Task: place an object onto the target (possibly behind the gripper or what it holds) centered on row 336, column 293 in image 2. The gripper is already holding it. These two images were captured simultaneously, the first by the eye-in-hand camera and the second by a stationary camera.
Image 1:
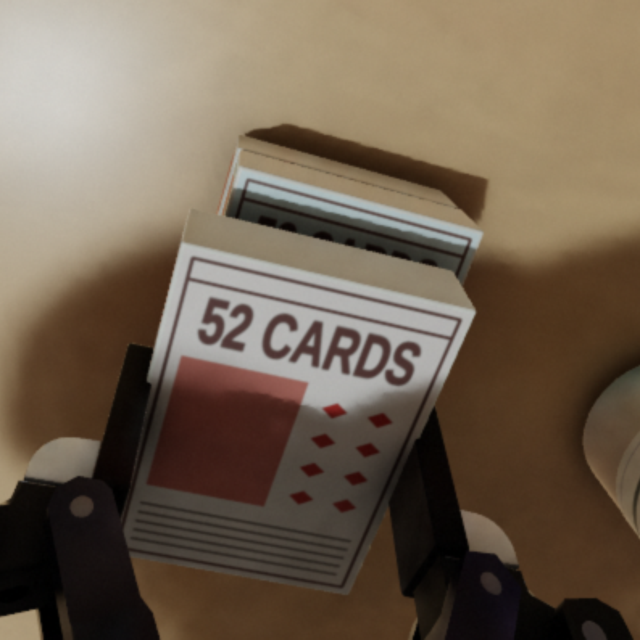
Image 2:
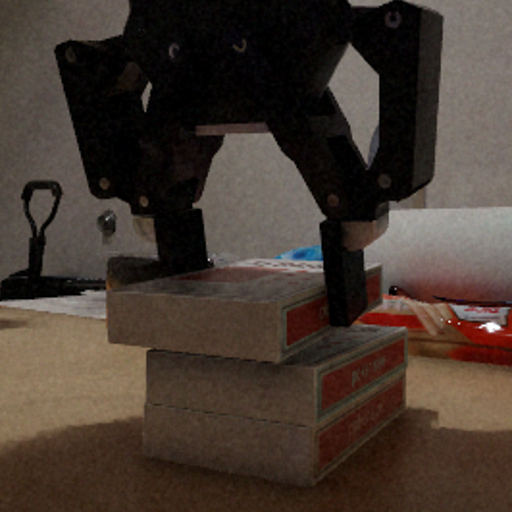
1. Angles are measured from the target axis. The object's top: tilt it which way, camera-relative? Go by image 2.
Away from the camera.

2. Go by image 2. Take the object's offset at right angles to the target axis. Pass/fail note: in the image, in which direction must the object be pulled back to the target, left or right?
Right

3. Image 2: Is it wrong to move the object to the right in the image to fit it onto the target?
No

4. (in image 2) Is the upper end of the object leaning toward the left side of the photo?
Yes

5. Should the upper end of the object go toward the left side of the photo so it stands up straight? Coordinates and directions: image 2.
No

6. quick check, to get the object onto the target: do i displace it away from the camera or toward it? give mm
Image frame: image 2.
away from the camera, 3.5 mm

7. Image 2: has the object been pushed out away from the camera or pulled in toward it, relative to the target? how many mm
pulled in toward the camera, 3.5 mm

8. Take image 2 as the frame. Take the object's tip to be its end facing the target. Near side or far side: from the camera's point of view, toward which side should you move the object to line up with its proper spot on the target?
Far side
